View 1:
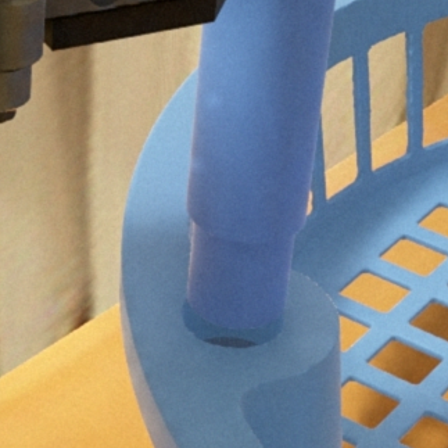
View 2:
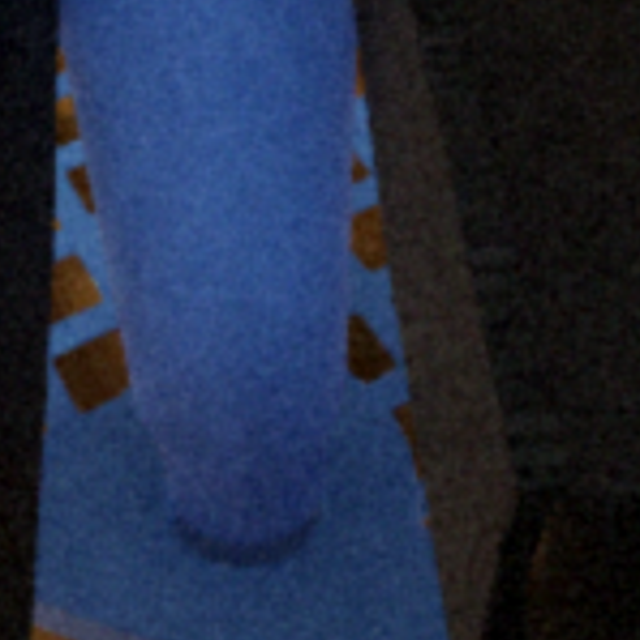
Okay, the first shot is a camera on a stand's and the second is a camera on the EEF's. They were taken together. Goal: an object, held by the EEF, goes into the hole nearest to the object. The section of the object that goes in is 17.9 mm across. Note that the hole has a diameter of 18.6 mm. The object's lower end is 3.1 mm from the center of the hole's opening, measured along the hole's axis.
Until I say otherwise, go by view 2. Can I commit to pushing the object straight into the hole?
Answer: Yes. It's lined up and straight, so push it straight in.
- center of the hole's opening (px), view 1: [233, 315]
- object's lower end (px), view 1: [235, 302]
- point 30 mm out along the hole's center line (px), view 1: [244, 176]
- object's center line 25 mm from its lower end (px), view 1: [249, 186]
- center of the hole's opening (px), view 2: [245, 487]
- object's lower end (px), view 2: [246, 473]
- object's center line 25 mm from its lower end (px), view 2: [236, 350]
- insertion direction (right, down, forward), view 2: [0.04, 0.65, 0.76]
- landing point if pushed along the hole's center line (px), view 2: [247, 485]
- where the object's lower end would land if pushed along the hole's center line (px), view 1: [234, 316]

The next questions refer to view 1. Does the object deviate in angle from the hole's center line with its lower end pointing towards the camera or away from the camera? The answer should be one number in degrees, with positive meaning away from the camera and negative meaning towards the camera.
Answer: 0
